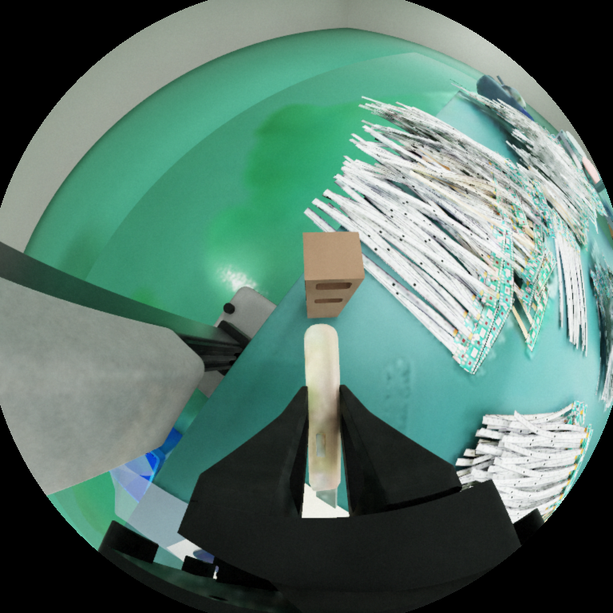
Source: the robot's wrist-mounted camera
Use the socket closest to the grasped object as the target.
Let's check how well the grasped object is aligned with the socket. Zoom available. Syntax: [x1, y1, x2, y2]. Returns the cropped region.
[200, 270, 440, 510]
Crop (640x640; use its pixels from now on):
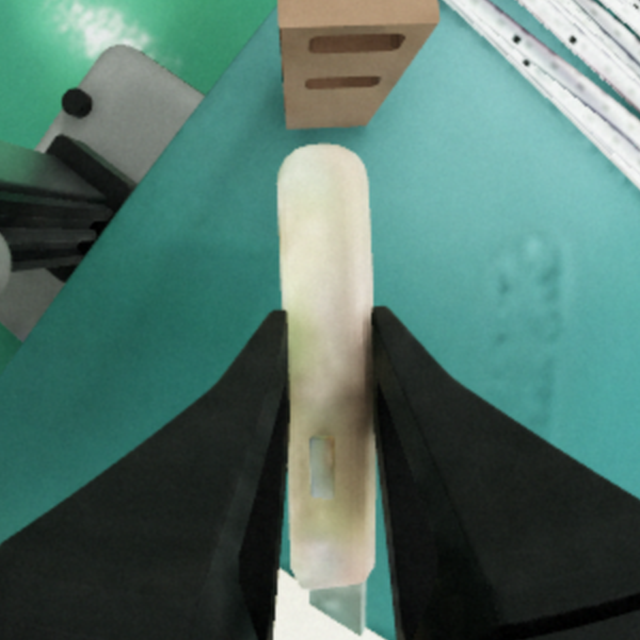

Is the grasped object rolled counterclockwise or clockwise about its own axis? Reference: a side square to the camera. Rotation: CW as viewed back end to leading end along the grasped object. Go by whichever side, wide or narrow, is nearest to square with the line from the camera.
Counterclockwise

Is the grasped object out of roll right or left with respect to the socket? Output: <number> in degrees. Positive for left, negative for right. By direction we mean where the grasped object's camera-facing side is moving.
23

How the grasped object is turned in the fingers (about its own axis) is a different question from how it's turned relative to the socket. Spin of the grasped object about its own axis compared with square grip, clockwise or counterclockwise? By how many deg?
20° counterclockwise

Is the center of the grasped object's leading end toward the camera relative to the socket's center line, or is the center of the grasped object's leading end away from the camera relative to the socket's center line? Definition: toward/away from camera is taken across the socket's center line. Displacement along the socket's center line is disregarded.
Away

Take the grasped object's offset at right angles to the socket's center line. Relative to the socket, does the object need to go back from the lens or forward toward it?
Forward toward the lens, 3.4 mm.
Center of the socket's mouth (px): [356, 43]
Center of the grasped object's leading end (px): [321, 145]
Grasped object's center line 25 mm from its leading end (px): [326, 272]
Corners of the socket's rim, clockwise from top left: [309, 36], [408, 32], [397, 51], [307, 54]
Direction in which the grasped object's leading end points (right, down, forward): [-0.03, -0.98, 0.21]
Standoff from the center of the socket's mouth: 19.4 mm
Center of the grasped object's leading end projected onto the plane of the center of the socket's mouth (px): [316, 51]
